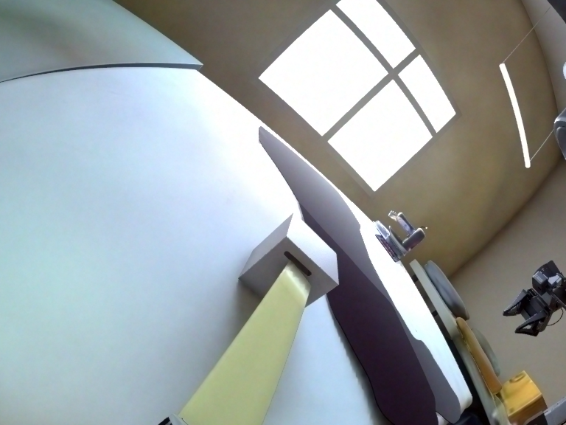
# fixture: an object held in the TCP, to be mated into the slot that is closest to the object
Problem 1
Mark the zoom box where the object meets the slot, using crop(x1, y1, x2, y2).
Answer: crop(200, 220, 380, 400)
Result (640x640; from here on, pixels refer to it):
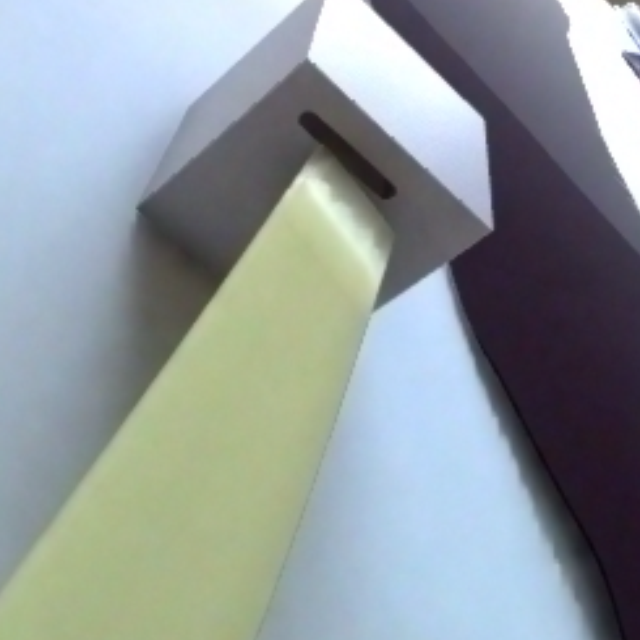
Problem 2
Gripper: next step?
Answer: Swing the object's tail end 6° right and 12° away from the camera, pivoting on its leading end. Twist it 5° counterclockwise, as seen from its tail end. Move the object 0.0029 m left and 0.0058 m toward the camera. Then push it straight in.
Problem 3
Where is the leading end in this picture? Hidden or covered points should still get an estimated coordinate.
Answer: (355, 193)
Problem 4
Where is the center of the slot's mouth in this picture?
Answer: (348, 156)
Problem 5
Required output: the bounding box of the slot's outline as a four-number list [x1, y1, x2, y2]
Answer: [298, 111, 396, 199]
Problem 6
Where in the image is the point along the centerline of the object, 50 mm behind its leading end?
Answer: (304, 302)
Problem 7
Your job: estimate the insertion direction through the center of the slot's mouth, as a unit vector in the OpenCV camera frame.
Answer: [0.15, -0.34, 0.93]
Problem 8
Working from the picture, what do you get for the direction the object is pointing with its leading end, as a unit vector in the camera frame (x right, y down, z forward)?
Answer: [0.23, -0.12, 0.97]
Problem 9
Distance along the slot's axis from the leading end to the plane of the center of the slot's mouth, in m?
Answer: 0.0049 m
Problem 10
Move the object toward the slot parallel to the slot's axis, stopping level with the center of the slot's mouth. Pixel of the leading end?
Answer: (357, 181)
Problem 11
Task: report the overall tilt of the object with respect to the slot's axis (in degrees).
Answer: 14°
